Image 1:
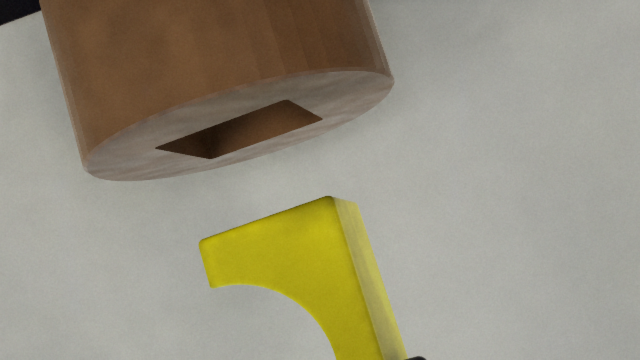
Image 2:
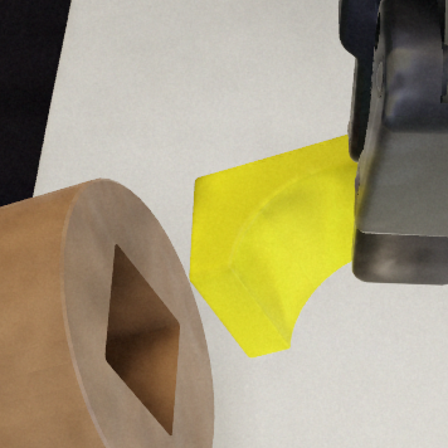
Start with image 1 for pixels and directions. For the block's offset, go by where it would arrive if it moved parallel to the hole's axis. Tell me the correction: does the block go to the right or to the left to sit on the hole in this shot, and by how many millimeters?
To the left, 2.6 millimeters

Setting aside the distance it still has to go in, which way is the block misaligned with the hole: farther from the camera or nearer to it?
Nearer

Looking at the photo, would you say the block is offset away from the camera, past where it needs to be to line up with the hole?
No
